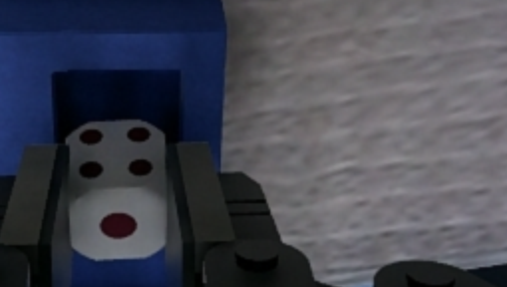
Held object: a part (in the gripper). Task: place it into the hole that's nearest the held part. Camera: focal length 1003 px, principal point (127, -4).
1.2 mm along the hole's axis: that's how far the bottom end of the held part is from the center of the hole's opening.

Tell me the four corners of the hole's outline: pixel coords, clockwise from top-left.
(50, 70), (185, 68), (182, 173), (56, 176)

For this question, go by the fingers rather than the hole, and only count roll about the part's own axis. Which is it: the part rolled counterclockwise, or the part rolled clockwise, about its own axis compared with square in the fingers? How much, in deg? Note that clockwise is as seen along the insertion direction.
1.8° counterclockwise

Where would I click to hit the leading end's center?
(116, 155)

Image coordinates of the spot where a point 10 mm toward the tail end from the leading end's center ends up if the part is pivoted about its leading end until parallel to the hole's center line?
(117, 194)

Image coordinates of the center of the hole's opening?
(118, 124)

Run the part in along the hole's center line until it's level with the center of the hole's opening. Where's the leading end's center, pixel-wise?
(116, 150)

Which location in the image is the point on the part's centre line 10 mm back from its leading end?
(117, 197)

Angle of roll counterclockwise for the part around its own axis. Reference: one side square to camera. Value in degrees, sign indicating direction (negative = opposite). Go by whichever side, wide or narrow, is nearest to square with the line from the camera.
1.6

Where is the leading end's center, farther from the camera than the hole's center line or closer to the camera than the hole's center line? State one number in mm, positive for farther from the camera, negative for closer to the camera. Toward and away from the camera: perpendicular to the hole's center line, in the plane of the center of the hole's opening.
5.6

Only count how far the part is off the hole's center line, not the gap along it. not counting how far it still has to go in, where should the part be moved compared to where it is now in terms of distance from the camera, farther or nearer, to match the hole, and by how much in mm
nearer, 5.6 mm

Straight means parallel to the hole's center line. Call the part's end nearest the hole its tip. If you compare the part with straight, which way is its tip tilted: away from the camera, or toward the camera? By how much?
Toward the camera, 3.5 degrees

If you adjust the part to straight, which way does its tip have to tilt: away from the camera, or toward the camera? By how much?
Away from the camera, 3.5 degrees
